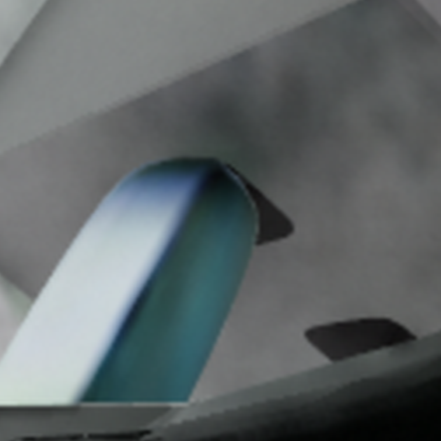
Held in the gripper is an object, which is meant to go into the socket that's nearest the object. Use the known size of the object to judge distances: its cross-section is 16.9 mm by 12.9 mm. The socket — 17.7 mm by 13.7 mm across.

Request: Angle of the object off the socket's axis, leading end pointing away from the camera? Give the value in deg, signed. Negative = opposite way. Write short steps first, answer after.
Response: Leading end at [206, 174]
20 mm back along its center line: [121, 328]
If it were straight, that would be at [118, 325]
The difference has a component of 1.3 px away from the camera
At about 3.73 px/mm, that's 1.3 / 3.73 = 0.3 mm
Its rear end leans asin(0.3 / 20) = 1° that way, so its leading end points toward the camera
So: -1
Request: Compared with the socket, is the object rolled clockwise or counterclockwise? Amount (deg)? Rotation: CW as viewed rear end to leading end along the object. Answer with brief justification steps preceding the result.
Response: Across its leading end, its midline runs from [184, 147] to [227, 199]
Matched to the socket, that would run from [177, 148] to [234, 198]
So it's rolled about 16° clockwise
So: clockwise, 16°
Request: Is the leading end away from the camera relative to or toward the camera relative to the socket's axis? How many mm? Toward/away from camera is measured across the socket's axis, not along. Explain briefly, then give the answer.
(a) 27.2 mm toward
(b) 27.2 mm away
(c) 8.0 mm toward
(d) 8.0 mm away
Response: Leading end at [206, 174], socket at [215, 208]
Gap along the axis ≈ 1.3 mm
Pushed straight in, it lands at [211, 165]
Its miss has a component of 35.4 px toward the camera
Scale that way ≈ 4.45 px/mm
Offset = 35.4 / 4.45 = 8.0 mm
So: c
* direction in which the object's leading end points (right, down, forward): [0.43, -0.80, 0.42]
